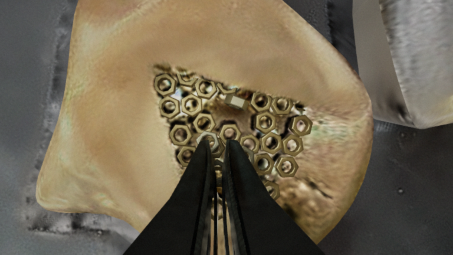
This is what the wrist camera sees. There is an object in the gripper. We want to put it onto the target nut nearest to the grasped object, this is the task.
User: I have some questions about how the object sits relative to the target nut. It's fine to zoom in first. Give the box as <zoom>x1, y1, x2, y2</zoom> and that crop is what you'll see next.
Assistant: <zoom>140, 110, 240, 210</zoom>
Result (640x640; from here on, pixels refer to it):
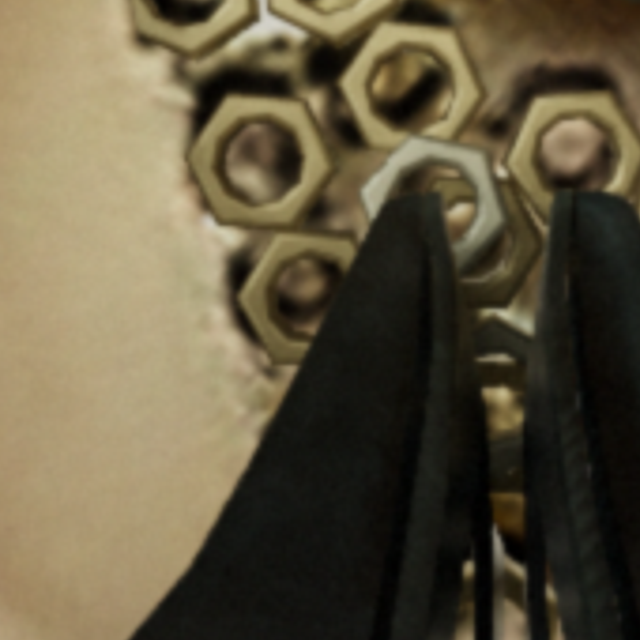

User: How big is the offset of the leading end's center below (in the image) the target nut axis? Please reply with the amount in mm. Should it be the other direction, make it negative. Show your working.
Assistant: Leading end at [496, 389], target nut at [496, 428]
Gap along the axis ≈ 1.8 mm
Pushed straight on, it lands at [494, 385]
Its miss has a component of 43.1 px toward the top of the picture
Scale that way ≈ 16.77 px/mm
Offset = 43.1 / 16.77 = 2.6 mm
=> -2.6
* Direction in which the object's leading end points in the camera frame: [-0.03, 0.03, 1.00]
